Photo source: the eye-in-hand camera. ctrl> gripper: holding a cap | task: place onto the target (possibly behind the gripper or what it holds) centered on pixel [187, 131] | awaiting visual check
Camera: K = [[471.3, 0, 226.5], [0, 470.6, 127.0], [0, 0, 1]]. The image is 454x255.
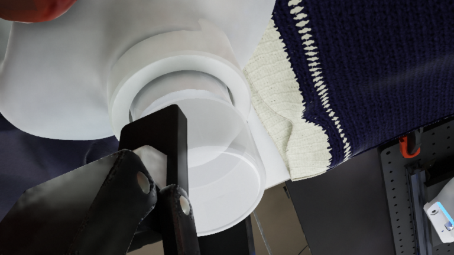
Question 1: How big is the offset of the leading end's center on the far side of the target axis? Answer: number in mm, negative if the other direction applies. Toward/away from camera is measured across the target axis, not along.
0.3

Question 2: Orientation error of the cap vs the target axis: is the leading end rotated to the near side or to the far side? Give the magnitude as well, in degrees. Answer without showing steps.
Far side, 3°

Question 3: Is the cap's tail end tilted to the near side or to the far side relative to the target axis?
Near side

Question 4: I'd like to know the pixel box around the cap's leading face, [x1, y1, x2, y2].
[128, 95, 249, 190]

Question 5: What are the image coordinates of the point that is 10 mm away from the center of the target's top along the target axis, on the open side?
(191, 148)

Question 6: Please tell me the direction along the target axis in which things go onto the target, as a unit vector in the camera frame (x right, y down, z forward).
[-0.22, -0.64, 0.74]

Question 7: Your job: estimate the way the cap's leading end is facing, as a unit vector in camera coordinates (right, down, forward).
[-0.22, -0.59, 0.77]

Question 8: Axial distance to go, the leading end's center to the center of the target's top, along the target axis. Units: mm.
8.3 mm

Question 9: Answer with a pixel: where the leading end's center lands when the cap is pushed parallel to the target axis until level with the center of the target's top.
(187, 132)

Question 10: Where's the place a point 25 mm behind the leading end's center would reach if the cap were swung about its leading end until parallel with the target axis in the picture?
(203, 195)
